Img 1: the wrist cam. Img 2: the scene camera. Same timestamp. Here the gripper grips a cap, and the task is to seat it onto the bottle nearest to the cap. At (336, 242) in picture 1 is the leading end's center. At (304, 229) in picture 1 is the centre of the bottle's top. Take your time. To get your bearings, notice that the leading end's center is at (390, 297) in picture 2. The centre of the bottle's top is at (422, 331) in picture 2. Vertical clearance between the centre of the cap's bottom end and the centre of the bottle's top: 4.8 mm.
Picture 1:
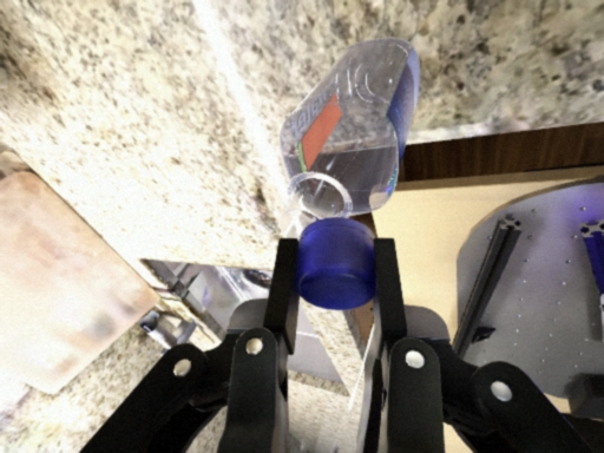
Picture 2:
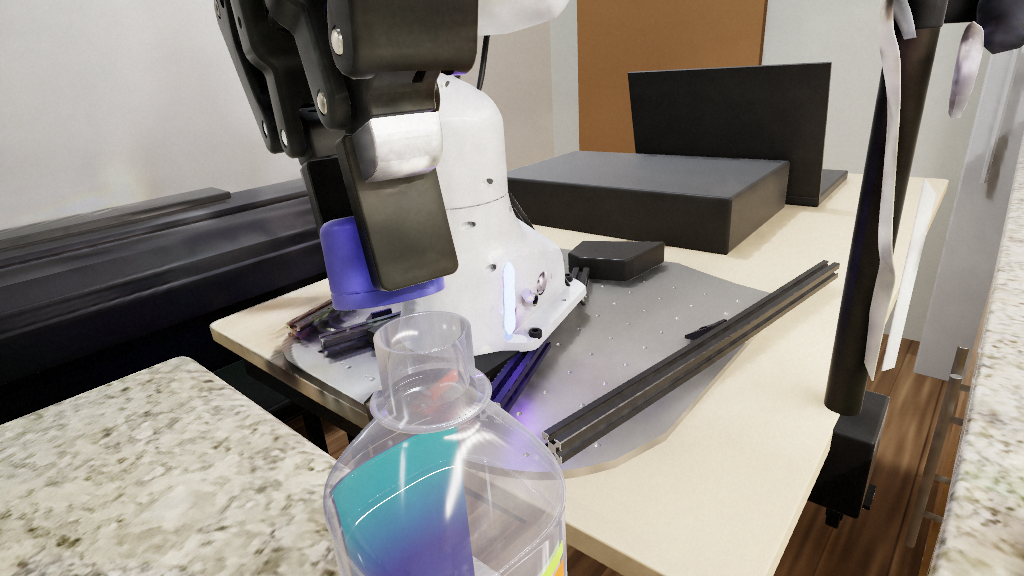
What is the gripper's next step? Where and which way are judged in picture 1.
Tilt the cap's back end 15.2° left, pivoting on its leading end. Shift the cap 14.9 mm left and 6.3 mm farther from the camera. Then push it straight on.

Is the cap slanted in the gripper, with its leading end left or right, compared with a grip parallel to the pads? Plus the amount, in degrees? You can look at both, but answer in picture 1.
left, 0.3°

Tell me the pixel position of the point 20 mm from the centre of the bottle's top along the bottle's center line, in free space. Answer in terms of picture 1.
(286, 264)

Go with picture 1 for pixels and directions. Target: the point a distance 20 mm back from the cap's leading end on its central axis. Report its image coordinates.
(335, 286)

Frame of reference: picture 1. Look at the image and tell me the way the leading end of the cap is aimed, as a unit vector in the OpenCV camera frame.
[0.09, -0.75, 0.66]

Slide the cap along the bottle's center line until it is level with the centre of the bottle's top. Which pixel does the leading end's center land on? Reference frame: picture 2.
(393, 313)

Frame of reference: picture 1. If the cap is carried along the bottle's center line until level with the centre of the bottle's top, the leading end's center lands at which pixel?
(339, 234)

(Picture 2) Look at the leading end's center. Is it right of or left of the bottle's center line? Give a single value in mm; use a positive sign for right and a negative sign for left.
-7.0
